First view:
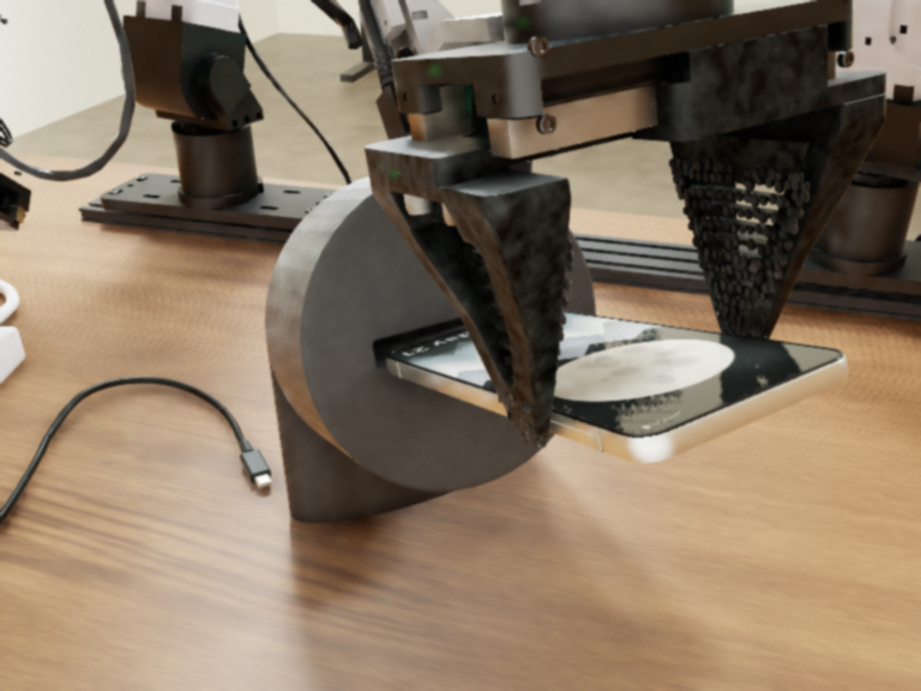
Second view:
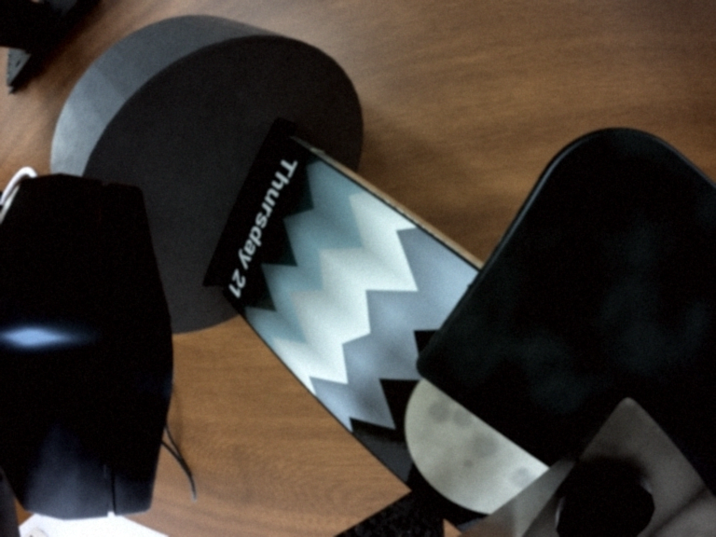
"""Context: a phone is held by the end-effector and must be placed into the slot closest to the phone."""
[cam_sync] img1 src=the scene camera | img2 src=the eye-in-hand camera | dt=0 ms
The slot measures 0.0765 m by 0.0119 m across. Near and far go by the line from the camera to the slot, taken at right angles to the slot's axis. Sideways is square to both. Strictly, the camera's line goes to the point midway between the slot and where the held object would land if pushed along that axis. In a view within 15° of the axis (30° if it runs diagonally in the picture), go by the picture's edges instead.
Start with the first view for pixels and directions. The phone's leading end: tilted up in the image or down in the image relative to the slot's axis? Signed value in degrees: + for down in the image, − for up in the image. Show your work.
Leading end at [460, 337]
50 mm back along its center line: [522, 352]
If it were straight, that would be at [521, 354]
The difference has a component of 2.9 px up in the image
At about 2.78 px/mm, that's 2.9 / 2.78 = 1.0 mm
Its rear end leans asin(1.0 / 50) = 1° that way, so its leading end points down in the image
So: +1
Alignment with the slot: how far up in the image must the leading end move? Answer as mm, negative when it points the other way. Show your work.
Leading end at [460, 337], slot at [460, 332]
Gap along the axis ≈ 1.6 mm
Pushed straight in, it lands at [459, 337]
Its miss has a component of 5.4 px down in the image
Scale that way ≈ 2.44 px/mm
Offset = 5.4 / 2.44 = 2.2 mm
So: +2.2
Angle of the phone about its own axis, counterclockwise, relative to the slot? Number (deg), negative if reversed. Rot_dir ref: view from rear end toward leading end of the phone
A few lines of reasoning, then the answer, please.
Across its leading end, its midline runs from [458, 329] to [462, 346]
Matched to the slot, that would run from [459, 329] to [462, 346]
So it's rolled about 2° counterclockwise
So: +2
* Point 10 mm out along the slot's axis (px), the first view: [471, 335]
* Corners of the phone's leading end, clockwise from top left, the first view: [386, 352], [526, 307], [529, 324], [390, 370]
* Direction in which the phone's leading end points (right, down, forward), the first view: [-0.44, -0.11, 0.89]
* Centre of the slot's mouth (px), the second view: [244, 209]
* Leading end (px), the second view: [249, 214]
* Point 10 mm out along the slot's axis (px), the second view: [258, 223]
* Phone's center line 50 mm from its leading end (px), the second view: [334, 293]
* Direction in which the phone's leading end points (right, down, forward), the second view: [-0.70, -0.59, 0.40]
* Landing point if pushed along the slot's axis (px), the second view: [247, 212]
